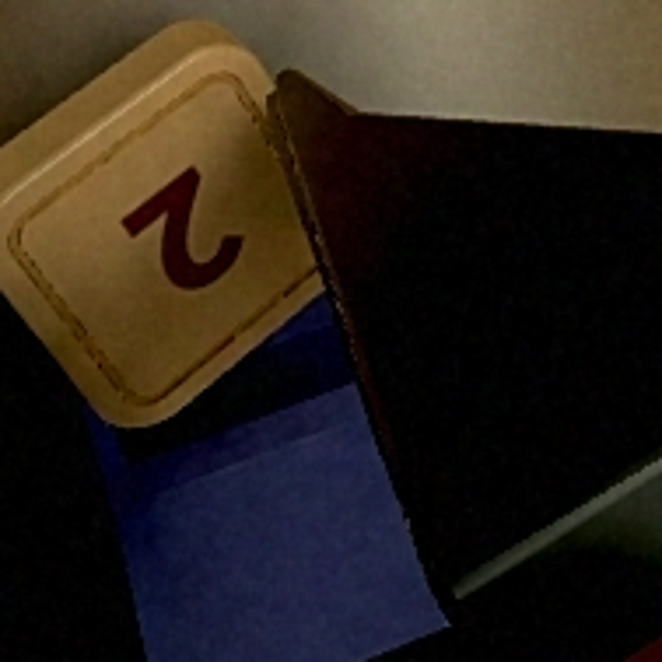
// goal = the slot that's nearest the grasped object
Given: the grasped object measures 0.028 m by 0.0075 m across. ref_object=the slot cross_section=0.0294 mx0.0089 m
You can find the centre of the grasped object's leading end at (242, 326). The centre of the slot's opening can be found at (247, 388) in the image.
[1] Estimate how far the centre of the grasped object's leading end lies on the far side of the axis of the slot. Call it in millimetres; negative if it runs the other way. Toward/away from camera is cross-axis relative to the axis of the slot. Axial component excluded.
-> -8.4

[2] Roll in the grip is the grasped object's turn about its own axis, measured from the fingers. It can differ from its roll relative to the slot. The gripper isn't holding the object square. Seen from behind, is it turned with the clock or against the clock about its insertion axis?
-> It's turned against the clock.

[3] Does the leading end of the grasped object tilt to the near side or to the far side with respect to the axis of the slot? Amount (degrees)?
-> 1° to the far side

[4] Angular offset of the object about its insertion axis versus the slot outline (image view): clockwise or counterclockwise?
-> counterclockwise

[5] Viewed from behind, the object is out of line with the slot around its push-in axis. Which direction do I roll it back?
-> Clockwise

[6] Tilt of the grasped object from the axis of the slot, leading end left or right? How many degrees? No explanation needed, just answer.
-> 14° right

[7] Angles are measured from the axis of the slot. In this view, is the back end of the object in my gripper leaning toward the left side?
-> Yes
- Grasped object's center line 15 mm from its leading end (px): (163, 213)
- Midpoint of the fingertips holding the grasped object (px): (215, 286)
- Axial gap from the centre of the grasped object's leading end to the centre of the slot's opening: 13.9 mm
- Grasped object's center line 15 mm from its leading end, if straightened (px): (200, 192)
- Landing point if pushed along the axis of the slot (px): (279, 441)
